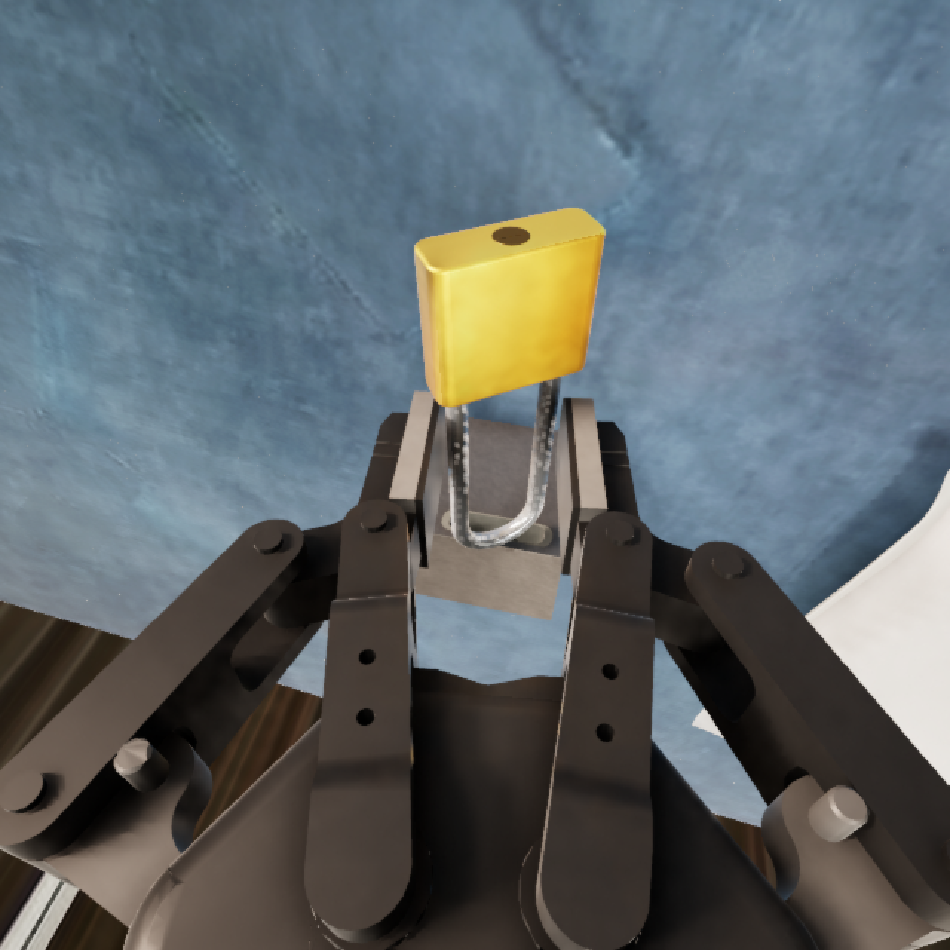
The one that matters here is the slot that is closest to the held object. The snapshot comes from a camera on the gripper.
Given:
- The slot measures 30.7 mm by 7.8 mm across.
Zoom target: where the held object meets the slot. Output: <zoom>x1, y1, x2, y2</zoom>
<zoom>310, 250, 700, 640</zoom>
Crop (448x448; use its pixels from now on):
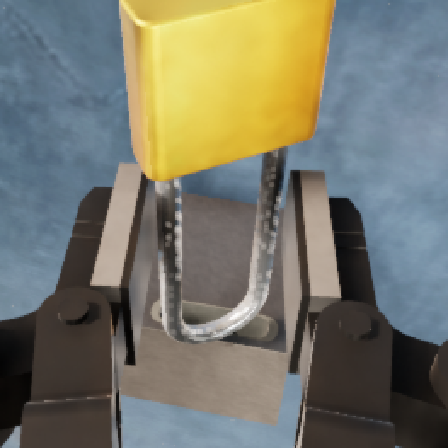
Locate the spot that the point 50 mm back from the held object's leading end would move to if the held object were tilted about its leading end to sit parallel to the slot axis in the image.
(222, 198)
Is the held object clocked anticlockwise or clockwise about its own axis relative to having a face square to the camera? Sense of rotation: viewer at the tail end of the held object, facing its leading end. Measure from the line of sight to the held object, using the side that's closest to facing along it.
Anticlockwise
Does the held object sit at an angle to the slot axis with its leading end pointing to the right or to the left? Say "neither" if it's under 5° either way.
neither
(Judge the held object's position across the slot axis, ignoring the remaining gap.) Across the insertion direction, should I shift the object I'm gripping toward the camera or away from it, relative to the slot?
I should shift it away from the camera.
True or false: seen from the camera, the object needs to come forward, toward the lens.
False
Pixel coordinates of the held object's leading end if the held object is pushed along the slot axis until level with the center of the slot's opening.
(214, 341)
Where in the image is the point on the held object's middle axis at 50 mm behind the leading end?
(217, 201)
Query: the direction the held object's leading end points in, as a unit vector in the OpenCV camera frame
[0.01, 0.66, 0.75]
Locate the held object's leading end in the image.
(214, 336)
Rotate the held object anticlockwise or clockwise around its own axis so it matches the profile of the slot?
Clockwise
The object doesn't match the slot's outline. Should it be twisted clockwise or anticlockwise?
clockwise
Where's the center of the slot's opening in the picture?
(214, 318)
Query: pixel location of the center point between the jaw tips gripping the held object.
(218, 220)
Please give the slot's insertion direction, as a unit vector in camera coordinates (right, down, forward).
[-0.01, 0.67, 0.74]
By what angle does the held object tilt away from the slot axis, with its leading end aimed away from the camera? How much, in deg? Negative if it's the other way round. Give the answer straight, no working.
+1
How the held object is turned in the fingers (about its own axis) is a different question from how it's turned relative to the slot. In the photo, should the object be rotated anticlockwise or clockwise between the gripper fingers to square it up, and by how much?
It should be rotated 26° clockwise between the fingers.
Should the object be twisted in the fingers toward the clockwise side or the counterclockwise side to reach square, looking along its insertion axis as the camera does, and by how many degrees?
the clockwise side, 26 degrees
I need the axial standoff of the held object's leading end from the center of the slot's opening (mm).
2 mm
